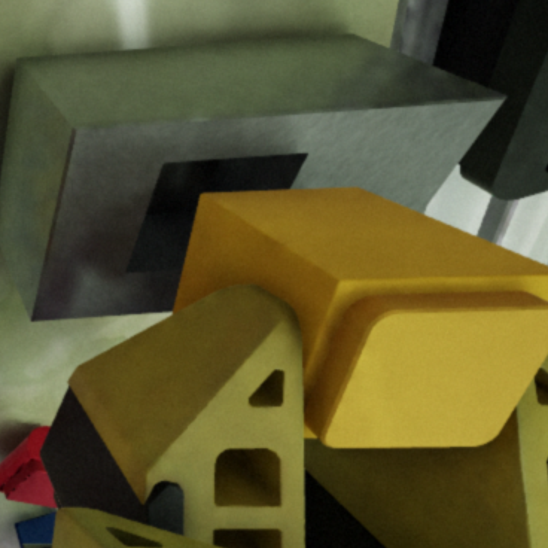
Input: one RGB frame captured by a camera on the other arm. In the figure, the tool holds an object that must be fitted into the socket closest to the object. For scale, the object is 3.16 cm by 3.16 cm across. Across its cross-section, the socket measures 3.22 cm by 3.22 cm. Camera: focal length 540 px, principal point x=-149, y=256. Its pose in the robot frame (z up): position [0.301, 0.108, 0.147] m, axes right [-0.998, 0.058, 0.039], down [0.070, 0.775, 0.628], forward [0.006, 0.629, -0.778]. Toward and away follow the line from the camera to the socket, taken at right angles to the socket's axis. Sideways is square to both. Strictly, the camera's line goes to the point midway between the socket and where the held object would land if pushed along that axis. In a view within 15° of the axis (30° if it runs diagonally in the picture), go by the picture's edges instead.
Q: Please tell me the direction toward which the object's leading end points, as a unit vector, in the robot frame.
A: [-0.07, 0.22, -0.97]
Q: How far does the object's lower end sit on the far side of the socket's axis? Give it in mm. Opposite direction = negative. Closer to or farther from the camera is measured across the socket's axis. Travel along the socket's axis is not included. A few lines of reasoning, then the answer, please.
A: Leading end at x=258, y=256, socket at x=209, y=217
Gap along the axis ≈ 13.3 mm
Pushed straight in, it lands at x=223, y=222
Its miss has a component of 12.1 px further from the camera
Scale that way ≈ 2.91 px/mm
Offset = 12.1 / 2.91 = 4.2 mm
=> 4.2
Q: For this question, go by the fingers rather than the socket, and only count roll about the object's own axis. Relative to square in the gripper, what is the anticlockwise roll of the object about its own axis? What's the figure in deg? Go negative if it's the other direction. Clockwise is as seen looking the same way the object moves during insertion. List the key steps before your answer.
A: Across its leading end, its midline runs from x=240, y=316 to x=278, y=189
Square in the fingers, that would run from x=239, y=317 to x=279, y=189
So it's rolled about 1° anticlockwise
=> 1
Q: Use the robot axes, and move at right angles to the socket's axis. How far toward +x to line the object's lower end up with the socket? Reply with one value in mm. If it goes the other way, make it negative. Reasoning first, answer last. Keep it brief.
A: Move to the right ≈ -1.4 mm, along [-0.67, -0.74, 0.00]
Move further from the camera ≈ -4.2 mm, along [-0.74, 0.67, 0.00]
x: -1.4 × -0.67 + -4.2 × -0.74 = 4.0 mm
=> 4.0
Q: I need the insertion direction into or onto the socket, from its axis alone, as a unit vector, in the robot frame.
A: [0.00, 0.00, -1.00]
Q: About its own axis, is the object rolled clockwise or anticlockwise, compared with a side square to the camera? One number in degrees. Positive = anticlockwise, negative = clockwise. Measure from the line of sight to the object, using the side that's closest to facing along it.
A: 36
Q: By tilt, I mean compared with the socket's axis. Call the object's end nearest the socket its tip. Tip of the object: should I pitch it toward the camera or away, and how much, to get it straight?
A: Toward, 12°
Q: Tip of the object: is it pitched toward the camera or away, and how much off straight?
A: Away, 12°
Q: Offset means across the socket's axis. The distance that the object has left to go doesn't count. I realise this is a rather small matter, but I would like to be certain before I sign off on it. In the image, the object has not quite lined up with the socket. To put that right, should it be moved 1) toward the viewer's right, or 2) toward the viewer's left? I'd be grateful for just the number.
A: 2
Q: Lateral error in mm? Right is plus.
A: 1.4 mm
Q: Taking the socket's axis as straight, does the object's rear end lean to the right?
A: yes
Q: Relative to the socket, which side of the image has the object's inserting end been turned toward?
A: Left
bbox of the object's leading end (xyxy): [170, 186, 358, 318]
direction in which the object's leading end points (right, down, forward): [0.05, -0.44, 0.90]
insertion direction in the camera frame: [-0.04, -0.63, 0.78]
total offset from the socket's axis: 4.4 mm
